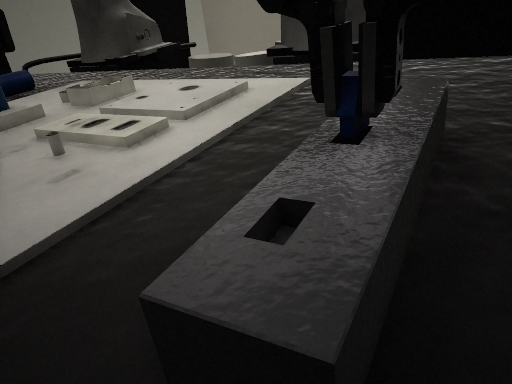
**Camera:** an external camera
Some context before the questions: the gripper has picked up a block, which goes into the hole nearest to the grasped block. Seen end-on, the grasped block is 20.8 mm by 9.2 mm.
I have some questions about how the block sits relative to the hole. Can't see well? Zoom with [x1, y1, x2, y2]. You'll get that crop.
[300, 50, 430, 180]
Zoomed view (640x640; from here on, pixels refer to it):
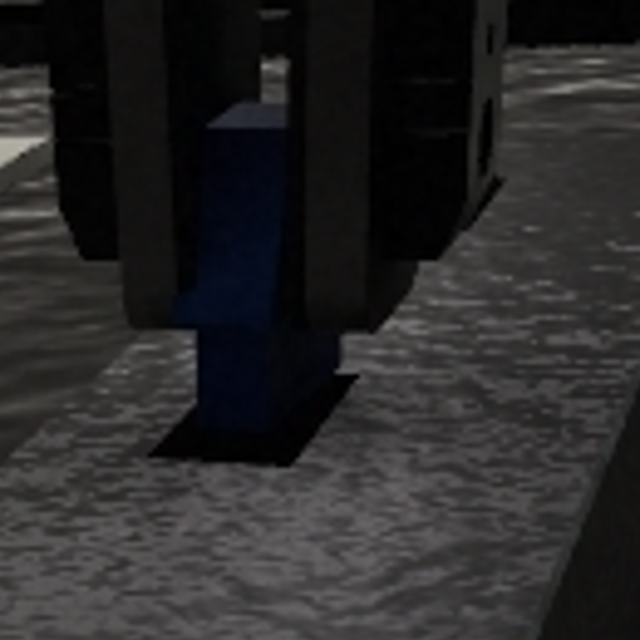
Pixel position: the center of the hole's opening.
[256, 415]
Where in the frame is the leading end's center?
[272, 395]
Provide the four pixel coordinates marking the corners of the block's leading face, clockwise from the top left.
[197, 426], [277, 361], [342, 366], [266, 433]
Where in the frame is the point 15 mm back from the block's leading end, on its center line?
[268, 235]
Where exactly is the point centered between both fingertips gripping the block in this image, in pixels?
[274, 224]
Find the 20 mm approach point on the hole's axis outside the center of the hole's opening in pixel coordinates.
[255, 195]
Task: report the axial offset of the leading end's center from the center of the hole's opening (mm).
0.6 mm
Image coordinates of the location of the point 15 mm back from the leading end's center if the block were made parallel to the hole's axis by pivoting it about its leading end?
[271, 234]
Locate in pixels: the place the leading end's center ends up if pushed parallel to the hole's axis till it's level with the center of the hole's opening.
[272, 402]
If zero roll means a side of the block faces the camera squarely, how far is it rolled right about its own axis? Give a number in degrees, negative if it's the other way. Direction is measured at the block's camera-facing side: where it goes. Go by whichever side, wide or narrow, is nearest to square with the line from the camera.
-23
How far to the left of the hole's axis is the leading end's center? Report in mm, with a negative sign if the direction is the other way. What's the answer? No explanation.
-1.4
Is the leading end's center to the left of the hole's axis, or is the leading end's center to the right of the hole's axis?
right
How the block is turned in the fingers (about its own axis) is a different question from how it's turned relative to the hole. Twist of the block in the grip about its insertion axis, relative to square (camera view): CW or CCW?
CW
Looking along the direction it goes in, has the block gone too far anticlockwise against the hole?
No
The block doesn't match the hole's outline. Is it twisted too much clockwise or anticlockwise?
clockwise
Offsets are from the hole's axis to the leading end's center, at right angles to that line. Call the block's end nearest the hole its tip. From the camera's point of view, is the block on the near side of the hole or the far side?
The far side.
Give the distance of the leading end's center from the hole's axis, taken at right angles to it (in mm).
3.7 mm
